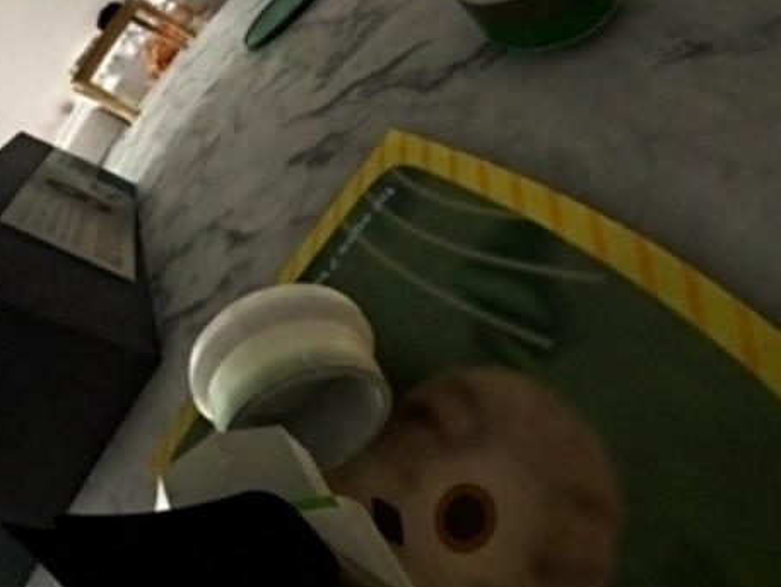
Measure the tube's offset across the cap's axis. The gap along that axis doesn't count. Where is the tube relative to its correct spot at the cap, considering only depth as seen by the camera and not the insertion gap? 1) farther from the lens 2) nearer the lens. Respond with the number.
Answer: 2
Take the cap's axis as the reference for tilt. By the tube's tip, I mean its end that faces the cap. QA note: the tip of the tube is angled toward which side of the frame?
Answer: Left
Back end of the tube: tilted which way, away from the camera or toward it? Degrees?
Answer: Toward the camera, 3°
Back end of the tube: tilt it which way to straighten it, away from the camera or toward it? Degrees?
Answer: Away from the camera, 3°
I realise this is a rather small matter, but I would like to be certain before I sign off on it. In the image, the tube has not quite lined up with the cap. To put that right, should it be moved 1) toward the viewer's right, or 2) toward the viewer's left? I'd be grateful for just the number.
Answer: 1
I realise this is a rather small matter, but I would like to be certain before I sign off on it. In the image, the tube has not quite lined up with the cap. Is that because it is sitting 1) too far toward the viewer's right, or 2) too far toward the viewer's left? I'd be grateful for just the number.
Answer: 2
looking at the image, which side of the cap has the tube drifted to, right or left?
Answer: left
